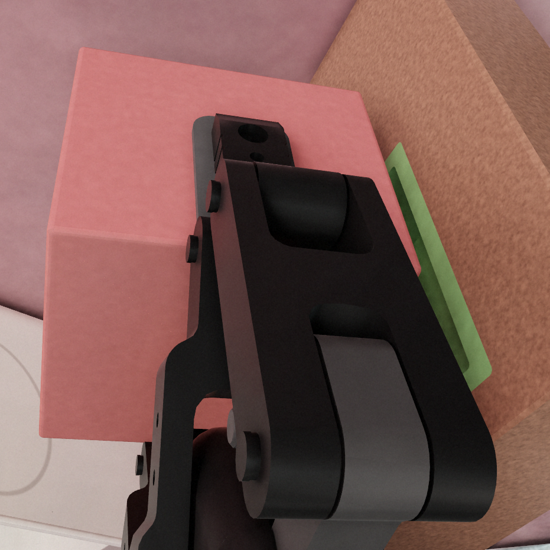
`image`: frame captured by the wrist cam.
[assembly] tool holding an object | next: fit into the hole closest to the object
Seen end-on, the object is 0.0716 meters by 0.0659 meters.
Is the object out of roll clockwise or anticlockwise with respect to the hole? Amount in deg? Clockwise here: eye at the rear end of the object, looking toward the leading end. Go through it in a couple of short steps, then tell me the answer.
Across its leading end, its midline runs from (303, 353) to (388, 167)
Matched to the hole, that would run from (303, 351) to (389, 169)
So it's rolled about 1° anticlockwise
=> 1° anticlockwise
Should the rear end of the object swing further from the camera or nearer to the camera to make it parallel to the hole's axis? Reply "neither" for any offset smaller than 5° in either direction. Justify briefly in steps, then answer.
If it were straight, the object would be seen about 61° from end-on
It's seen about 70° from end-on
Its rear end leans 70 - 61 = 9° further from the camera, so its leading end points nearer to the camera
=> nearer
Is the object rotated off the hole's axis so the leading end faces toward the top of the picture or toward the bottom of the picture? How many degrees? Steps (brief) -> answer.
Leading end at (340, 272)
50 mm back along its center line: (153, 253)
If it were straight, that would be at (162, 230)
The difference has a component of 23.2 px toward the bottom of the picture
At about 4.05 px/mm, that's 23.2 / 4.05 = 5.7 mm
Its rear end leans asin(5.7 / 50) = 7° that way, so its leading end points toward the top of the picture
=> 7° up
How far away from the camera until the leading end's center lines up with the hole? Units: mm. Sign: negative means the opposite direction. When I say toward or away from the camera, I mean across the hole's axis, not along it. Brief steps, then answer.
Leading end at (340, 272), hole at (352, 338)
Gap along the axis ≈ 9.9 mm
Pushed straight in, it lands at (371, 280)
Its miss has a component of 6.5 px nearer to the camera
Scale that way ≈ 1.92 px/mm
Offset = 6.5 / 1.92 = 3.4 mm
=> 3.4
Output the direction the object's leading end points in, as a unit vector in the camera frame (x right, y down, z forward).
[0.97, 0.10, 0.21]
